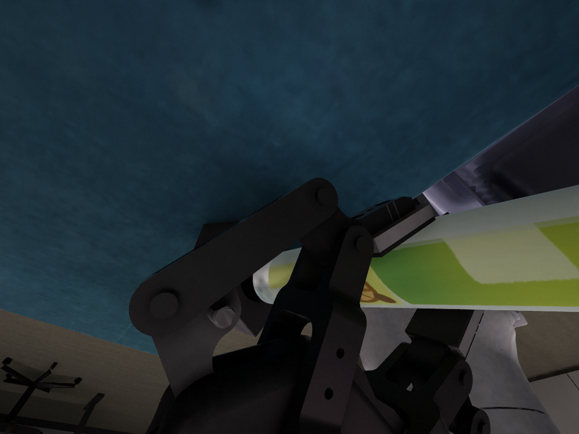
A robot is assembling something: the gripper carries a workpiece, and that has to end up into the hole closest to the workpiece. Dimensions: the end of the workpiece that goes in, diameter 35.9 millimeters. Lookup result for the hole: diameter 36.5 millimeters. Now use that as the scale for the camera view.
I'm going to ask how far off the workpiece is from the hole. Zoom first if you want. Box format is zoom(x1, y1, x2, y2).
zoom(150, 144, 440, 434)
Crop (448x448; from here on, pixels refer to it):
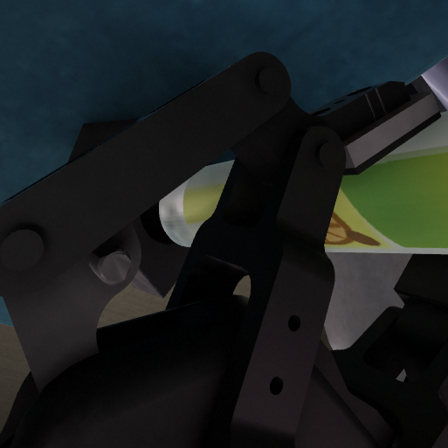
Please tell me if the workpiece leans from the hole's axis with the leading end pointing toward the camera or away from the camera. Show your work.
Leading end at (187, 208)
50 mm back along its center line: (261, 200)
If it were straight, that would be at (256, 208)
The difference has a component of 5.5 px away from the camera
At about 1.87 px/mm, that's 5.5 / 1.87 = 2.9 mm
Its rear end leans asin(2.9 / 50) = 3° that way, so its leading end points toward the camera
Final answer: Toward
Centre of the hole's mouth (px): (170, 207)
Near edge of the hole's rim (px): (139, 207)
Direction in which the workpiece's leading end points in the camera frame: [-0.64, 0.24, 0.73]
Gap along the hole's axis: 17.8 mm
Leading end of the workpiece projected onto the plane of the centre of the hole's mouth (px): (169, 208)
